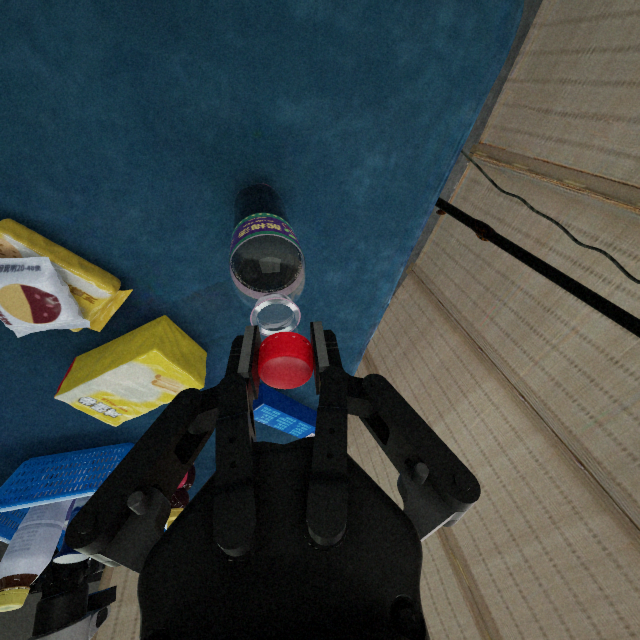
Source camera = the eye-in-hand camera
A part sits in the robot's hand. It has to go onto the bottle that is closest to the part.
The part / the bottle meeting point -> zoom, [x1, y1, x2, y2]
[230, 290, 330, 390]
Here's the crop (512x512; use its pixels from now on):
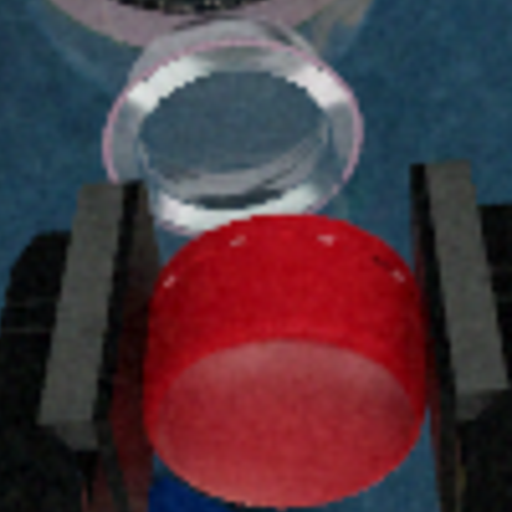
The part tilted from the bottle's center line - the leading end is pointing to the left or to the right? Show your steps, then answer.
Leading end at (287, 312)
10 mm back along its center line: (286, 378)
If it were straight, that would be at (298, 378)
The difference has a component of 12.4 px to the left
At about 9.29 px/mm, that's 12.4 / 9.29 = 1.3 mm
Its rear end leans asin(1.3 / 10) = 7° that way, so its leading end points to the right
Answer: Right
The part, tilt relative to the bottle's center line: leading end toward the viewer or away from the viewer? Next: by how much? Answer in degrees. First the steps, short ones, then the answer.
Leading end at (287, 312)
10 mm back along its center line: (286, 378)
If it were straight, that would be at (298, 378)
The difference has a component of 1.5 px toward the viewer
At about 6.12 px/mm, that's 1.5 / 6.12 = 0.2 mm
Its rear end leans asin(0.2 / 10) = 1° that way, so its leading end points away from the viewer
Answer: Away, 1 deg
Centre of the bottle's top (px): (248, 231)
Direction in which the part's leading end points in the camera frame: [-0.08, -0.63, 0.77]
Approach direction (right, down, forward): [-0.21, -0.63, 0.74]
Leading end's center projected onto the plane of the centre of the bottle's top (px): (272, 229)
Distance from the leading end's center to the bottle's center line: 3.0 mm
